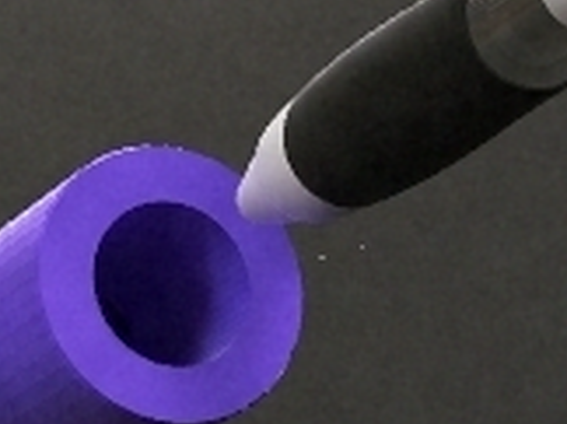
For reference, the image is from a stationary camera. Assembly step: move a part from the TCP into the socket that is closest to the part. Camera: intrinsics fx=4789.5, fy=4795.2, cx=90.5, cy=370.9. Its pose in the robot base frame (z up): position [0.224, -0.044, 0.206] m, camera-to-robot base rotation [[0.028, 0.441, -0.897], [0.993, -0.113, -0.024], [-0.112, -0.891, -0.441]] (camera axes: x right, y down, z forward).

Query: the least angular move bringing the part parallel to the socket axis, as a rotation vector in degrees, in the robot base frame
[-1, -2, 3]

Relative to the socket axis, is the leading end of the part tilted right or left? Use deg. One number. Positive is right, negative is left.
2.6

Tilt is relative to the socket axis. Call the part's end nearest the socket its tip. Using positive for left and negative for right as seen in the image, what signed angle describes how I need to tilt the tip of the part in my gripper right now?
2.6°

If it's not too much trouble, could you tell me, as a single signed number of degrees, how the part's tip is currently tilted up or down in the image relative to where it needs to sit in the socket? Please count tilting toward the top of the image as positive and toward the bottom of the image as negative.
+2.1°

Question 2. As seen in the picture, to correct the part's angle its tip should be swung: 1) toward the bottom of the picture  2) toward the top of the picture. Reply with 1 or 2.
1

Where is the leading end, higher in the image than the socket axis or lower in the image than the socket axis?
Higher

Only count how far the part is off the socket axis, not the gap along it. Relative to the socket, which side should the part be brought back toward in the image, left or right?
Left

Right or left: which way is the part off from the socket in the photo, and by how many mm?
Right, 6 mm

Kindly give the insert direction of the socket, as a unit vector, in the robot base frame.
[-0.71, -0.42, -0.57]

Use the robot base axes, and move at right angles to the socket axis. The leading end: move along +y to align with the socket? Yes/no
No

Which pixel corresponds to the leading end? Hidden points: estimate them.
[257, 200]

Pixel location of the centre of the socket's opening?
[172, 283]

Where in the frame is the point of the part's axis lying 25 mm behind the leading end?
[377, 121]

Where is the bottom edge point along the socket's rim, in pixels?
[172, 366]

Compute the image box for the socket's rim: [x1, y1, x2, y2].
[92, 201, 250, 366]

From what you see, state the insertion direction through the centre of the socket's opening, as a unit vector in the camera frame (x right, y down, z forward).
[-0.38, 0.24, 0.89]

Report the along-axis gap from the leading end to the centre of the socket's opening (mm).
4

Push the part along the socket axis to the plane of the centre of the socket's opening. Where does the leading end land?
[240, 212]

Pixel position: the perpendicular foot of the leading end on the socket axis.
[189, 272]
